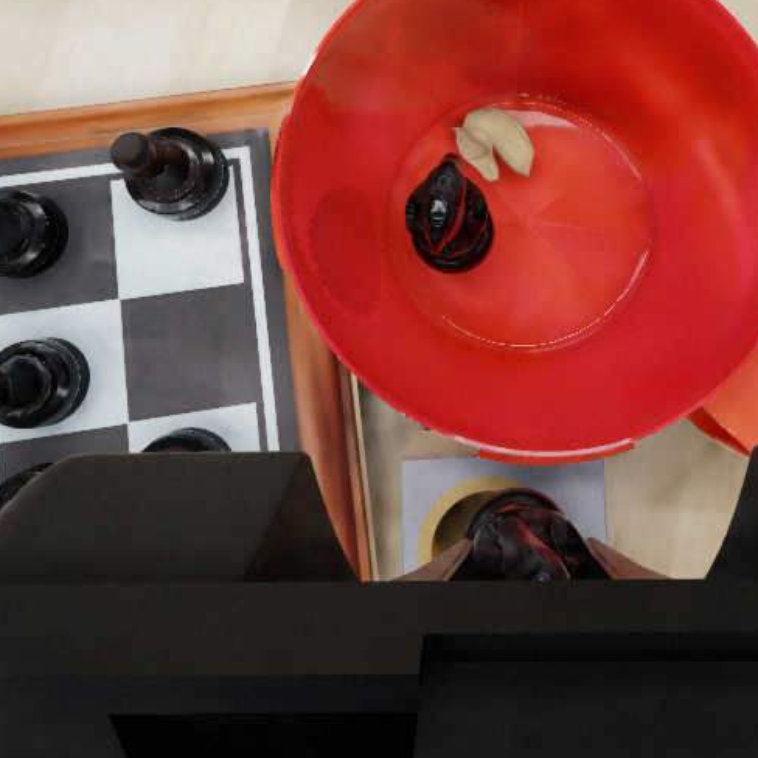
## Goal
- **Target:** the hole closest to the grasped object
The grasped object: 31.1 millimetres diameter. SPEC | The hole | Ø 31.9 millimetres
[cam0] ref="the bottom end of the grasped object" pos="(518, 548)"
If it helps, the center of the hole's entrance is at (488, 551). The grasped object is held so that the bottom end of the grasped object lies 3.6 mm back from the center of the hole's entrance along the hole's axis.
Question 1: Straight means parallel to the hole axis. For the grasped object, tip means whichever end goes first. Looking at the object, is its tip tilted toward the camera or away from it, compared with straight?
away
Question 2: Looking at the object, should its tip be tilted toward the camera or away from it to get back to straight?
toward
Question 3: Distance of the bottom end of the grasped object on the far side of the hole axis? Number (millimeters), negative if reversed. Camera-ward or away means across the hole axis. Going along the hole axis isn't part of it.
0
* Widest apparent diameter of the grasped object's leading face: 126 px
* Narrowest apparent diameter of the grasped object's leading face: 112 px
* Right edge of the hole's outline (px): (544, 538)
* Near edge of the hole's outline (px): (478, 492)
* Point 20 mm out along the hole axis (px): (491, 578)
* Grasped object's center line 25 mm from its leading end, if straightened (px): (526, 583)
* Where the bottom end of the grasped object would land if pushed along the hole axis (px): (517, 543)
